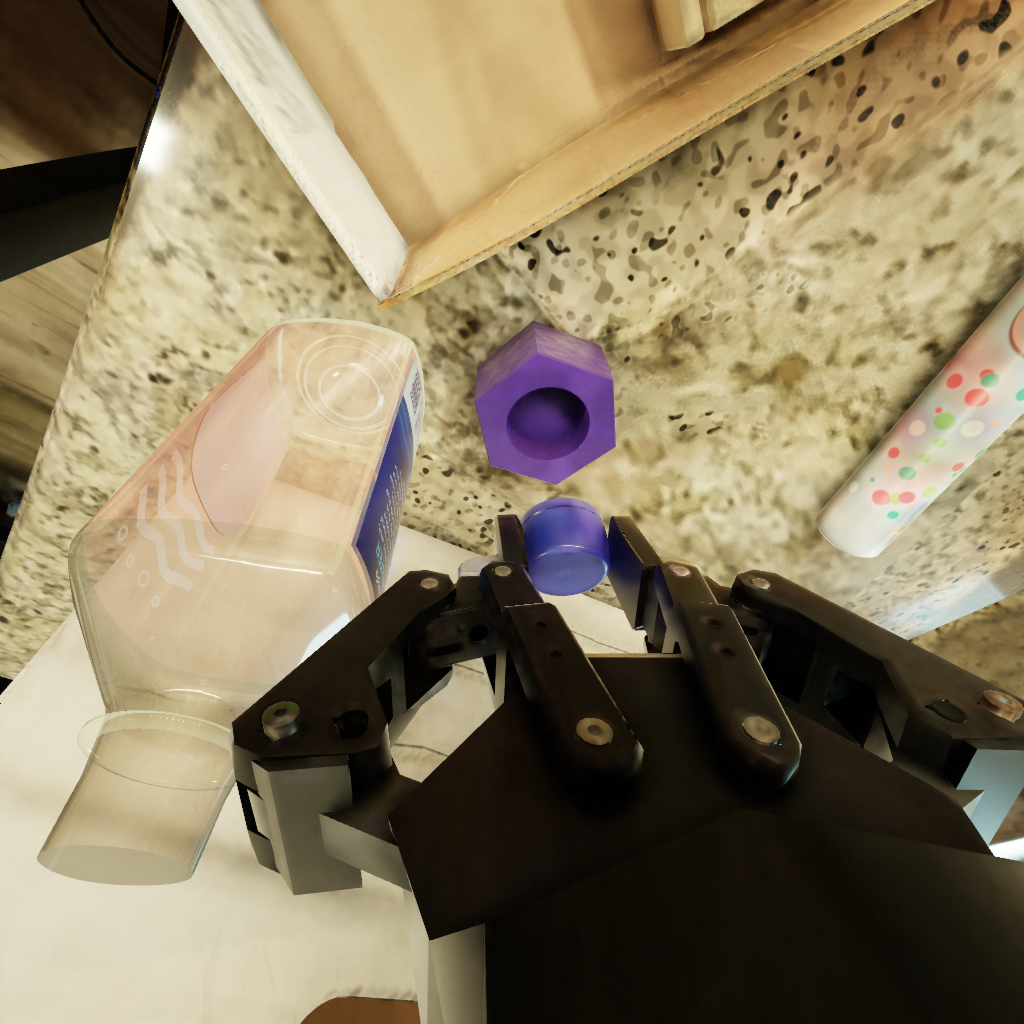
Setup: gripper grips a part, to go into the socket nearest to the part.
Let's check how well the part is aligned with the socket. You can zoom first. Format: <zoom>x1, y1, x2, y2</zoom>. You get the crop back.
<zoom>400, 300, 680, 580</zoom>
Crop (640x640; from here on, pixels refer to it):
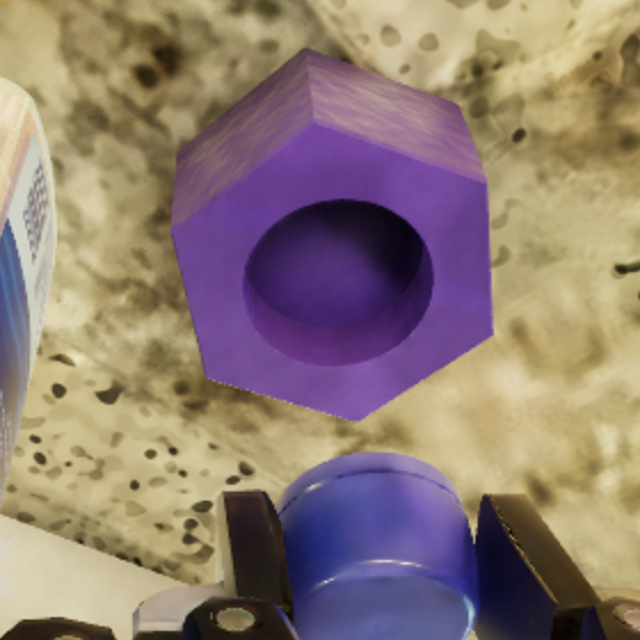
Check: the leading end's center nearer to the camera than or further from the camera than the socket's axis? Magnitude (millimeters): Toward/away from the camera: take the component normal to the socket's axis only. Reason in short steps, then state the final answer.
Leading end at (365, 514), socket at (338, 287)
Gap along the axis ≈ 36.4 mm
Pushed straight in, it lands at (347, 380)
Its miss has a component of 93.3 px further from the camera
Scale that way ≈ 4.77 px/mm
Offset = 93.3 / 4.77 = 19.6 mm
So: Further, 19.6 mm
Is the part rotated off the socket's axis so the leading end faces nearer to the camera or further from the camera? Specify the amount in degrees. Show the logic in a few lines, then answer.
If it were straight, the part would be seen about 42° from end-on
It's seen about 49° from end-on
Its tail end leans 49 - 42 = 7° further from the camera, so its leading end points nearer to the camera
So: Nearer, 7 degrees
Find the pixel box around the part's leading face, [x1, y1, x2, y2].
[271, 448, 460, 572]
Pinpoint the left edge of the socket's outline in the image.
(243, 301)
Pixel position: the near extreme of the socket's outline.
(326, 200)
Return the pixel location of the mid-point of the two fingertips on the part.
(372, 545)
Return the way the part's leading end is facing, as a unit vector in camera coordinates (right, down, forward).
[-0.04, -0.74, 0.68]
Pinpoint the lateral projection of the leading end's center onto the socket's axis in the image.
(356, 416)
